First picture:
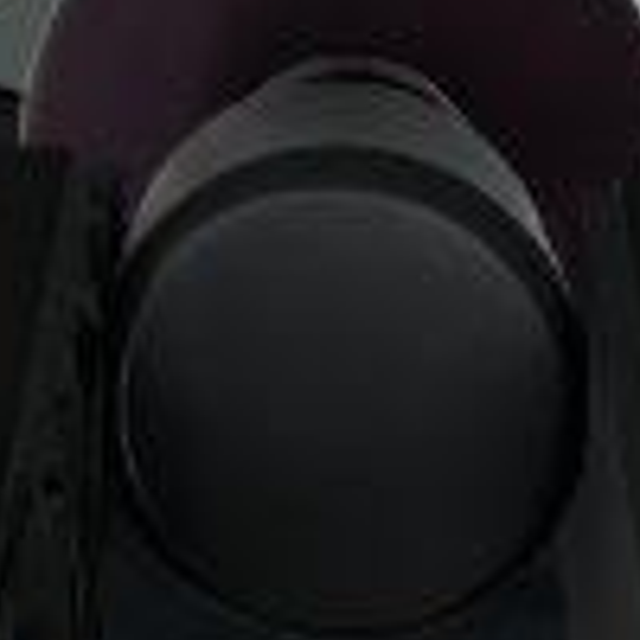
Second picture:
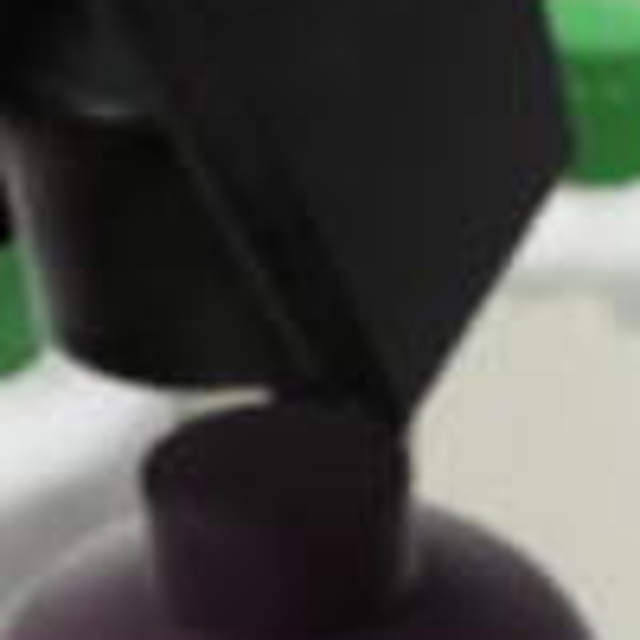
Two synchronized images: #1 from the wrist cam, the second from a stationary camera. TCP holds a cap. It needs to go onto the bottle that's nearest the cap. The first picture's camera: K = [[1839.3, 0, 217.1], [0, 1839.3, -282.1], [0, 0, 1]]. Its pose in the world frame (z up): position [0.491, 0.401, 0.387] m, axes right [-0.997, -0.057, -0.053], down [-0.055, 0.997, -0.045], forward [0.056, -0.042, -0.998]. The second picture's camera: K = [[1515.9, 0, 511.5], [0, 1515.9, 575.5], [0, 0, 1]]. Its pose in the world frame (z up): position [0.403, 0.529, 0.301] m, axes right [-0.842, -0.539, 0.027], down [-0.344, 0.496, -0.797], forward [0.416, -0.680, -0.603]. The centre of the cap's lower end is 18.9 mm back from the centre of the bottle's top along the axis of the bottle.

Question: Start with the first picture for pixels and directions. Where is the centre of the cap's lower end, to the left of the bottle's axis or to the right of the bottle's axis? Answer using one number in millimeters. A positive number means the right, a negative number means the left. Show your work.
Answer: Leading end at [336, 293], bottle at [351, 218]
Gap along the axis ≈ 18.9 mm
Pushed straight on, it lands at [333, 236]
Its miss has a component of 17.9 px to the left
Scale that way ≈ 11.24 px/mm
Offset = 17.9 / 11.24 = 1.6 mm
So: -1.6
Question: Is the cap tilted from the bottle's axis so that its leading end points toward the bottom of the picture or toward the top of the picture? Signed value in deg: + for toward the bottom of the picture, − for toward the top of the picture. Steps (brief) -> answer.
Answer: Leading end at [336, 293]
20 mm back along its center line: [339, 389]
If it were straight, that would be at [339, 371]
The difference has a component of 18.0 px toward the bottom of the picture
At about 14.91 px/mm, that's 18.0 / 14.91 = 1.2 mm
Its back end leans asin(1.2 / 20) = 3° that way, so its leading end points toward the top of the picture
So: -3
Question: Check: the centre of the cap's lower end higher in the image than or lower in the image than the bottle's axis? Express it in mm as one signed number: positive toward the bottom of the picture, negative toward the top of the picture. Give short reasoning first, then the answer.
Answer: Leading end at [336, 293], bottle at [351, 218]
Gap along the axis ≈ 18.9 mm
Pushed straight on, it lands at [333, 236]
Its miss has a component of 18.2 px toward the bottom of the picture
Scale that way ≈ 11.34 px/mm
Offset = 18.2 / 11.34 = 1.6 mm
So: 1.6
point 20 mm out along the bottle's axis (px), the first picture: [356, 276]
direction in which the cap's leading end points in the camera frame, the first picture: [0.05, -0.02, 1.00]
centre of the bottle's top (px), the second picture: [277, 467]
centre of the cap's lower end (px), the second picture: [237, 289]
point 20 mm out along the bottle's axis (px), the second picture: [262, 275]
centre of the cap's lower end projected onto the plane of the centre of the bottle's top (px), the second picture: [253, 470]
